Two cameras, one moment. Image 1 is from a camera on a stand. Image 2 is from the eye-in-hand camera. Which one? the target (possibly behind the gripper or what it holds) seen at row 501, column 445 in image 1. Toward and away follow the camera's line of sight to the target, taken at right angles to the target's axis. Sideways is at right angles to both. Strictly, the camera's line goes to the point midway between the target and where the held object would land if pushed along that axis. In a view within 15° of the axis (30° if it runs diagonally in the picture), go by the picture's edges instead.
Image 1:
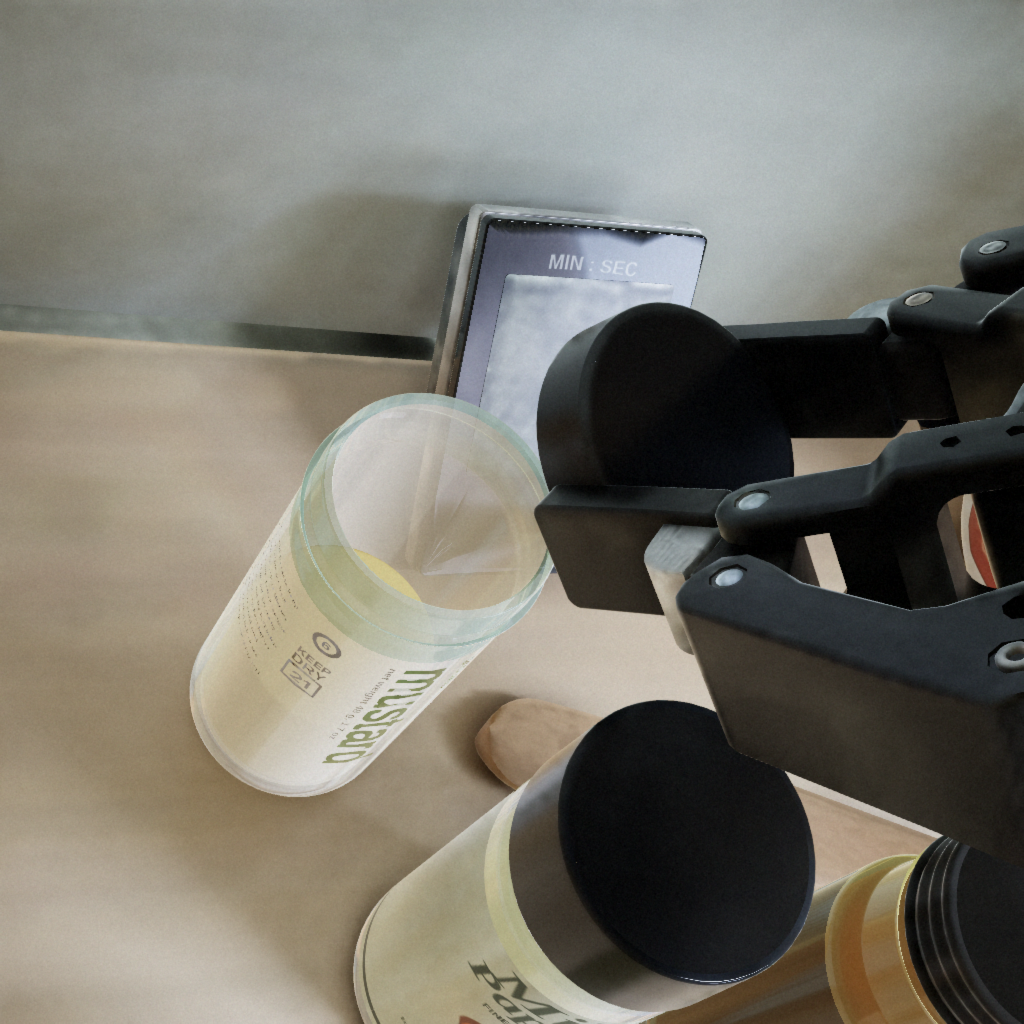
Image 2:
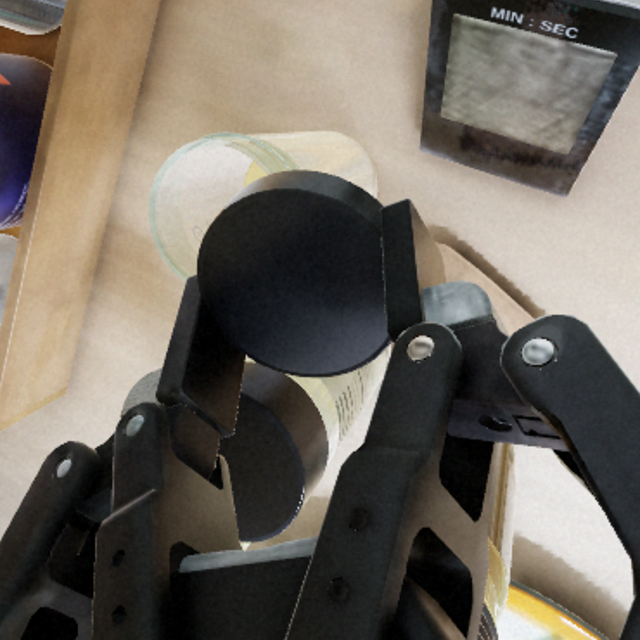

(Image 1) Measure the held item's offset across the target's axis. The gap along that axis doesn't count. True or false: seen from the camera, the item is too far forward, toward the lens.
False

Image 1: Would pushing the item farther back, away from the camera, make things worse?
Yes

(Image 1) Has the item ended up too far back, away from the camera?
Yes

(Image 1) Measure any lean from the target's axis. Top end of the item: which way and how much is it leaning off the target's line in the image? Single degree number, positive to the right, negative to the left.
16°

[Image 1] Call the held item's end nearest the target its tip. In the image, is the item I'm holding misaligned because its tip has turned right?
No

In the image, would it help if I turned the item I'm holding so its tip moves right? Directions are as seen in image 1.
Yes

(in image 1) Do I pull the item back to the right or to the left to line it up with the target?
left
